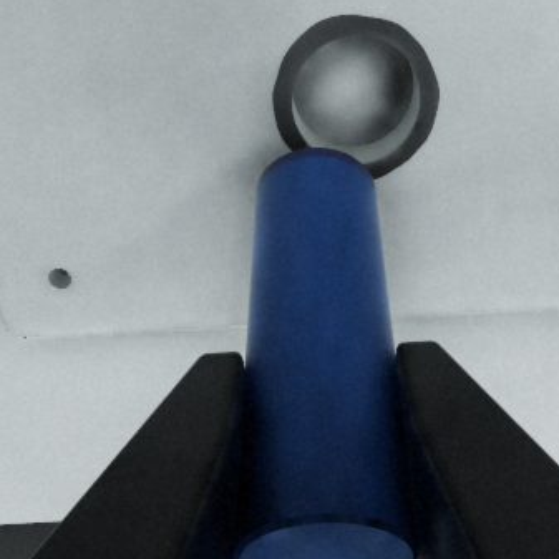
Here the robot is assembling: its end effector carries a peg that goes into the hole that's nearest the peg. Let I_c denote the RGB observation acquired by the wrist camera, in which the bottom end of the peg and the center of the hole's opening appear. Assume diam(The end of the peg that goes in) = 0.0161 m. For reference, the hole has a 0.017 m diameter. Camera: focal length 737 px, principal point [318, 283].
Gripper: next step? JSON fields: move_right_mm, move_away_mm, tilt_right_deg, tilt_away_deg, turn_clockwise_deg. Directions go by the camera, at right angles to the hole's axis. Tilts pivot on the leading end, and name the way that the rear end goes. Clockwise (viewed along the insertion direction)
{"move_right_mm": 6.8, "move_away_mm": -10.3, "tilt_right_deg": 2, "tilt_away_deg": -18, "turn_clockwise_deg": 0}
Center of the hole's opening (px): [356, 102]
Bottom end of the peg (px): [315, 194]
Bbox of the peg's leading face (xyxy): [255, 144, 375, 239]
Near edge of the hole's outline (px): [349, 35]
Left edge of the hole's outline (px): [291, 111]
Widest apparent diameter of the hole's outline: 132 px
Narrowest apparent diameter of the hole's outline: 127 px
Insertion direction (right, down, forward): [-0.02, -0.47, 0.88]

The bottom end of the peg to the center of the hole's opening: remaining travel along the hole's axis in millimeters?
Unclear when looking along the axis: roughly 0 to 11 mm. A side view would settle it.
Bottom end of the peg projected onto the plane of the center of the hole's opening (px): [315, 182]
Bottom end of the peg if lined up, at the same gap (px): [358, 112]
